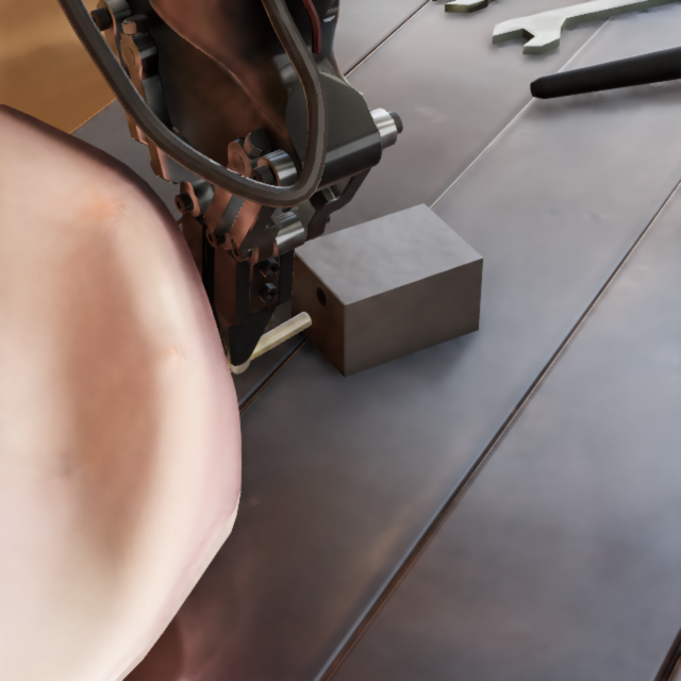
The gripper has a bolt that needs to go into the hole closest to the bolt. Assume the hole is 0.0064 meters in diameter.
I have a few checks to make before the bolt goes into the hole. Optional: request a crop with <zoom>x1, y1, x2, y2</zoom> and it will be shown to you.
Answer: <zoom>220, 250, 360, 390</zoom>
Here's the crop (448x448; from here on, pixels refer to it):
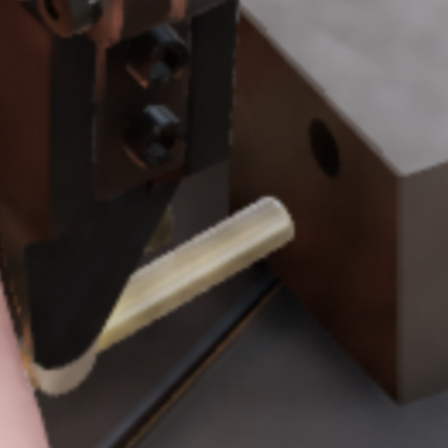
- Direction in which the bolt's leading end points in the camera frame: [0.80, -0.47, 0.38]
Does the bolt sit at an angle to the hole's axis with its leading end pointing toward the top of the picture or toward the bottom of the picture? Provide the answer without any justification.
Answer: Up
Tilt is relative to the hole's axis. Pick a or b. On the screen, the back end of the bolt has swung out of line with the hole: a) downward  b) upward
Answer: a
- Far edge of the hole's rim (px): (312, 152)
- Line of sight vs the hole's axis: 67°
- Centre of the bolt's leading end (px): (281, 217)
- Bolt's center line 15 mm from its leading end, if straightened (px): (145, 263)
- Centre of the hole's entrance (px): (324, 148)
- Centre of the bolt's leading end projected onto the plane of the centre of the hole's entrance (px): (347, 194)
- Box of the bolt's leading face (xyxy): [266, 195, 295, 238]
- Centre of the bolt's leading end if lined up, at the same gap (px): (258, 170)
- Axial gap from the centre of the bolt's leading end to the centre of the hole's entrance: 7 mm
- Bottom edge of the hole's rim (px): (335, 179)
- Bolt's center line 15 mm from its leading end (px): (156, 289)
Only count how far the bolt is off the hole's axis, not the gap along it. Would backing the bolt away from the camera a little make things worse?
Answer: No
